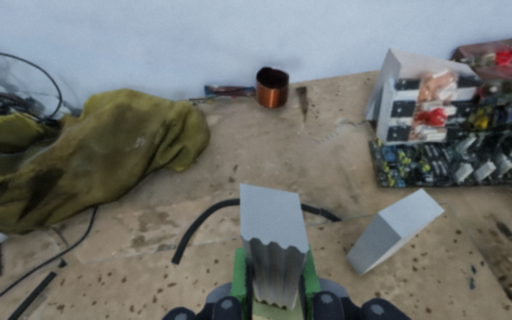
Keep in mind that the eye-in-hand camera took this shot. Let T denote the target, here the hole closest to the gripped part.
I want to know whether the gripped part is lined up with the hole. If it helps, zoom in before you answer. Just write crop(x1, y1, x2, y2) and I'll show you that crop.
crop(200, 180, 340, 320)
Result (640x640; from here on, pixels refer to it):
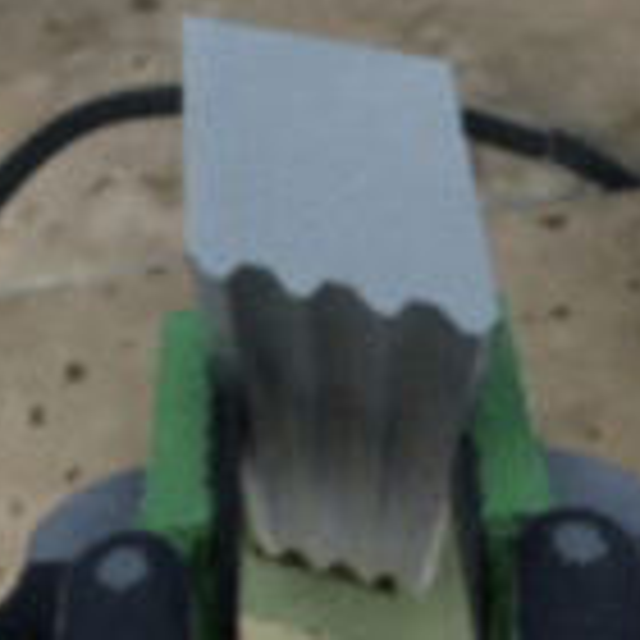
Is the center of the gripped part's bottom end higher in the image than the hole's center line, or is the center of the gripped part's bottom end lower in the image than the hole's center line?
Lower
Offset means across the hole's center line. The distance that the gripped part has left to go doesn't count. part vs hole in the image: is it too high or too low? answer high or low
low
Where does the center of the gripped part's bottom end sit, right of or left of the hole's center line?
Right
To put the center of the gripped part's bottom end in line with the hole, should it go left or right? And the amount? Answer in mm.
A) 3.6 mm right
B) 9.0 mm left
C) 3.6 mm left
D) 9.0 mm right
C
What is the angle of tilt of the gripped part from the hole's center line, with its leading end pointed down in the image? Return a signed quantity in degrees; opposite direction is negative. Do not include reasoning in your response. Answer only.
+4.2
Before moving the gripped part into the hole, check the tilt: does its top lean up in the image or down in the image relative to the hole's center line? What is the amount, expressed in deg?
Up, 4.2°
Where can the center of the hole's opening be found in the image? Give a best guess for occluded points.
(313, 482)
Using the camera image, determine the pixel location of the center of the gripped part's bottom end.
(332, 480)
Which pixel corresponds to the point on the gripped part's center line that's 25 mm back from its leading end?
(330, 433)
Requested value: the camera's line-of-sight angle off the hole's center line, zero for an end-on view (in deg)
10.5°
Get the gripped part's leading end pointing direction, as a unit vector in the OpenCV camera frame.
[0.06, 0.65, 0.76]
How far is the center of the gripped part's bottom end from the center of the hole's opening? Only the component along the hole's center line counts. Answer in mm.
Can't tell exactly when looking along the axis: probably 7 to 32 mm. A side view would settle it.
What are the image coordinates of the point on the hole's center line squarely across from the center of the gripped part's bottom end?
(310, 459)
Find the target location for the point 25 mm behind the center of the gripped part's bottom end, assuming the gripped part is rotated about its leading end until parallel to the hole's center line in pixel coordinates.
(329, 446)
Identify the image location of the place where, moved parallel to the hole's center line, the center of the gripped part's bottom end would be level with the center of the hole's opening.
(334, 502)
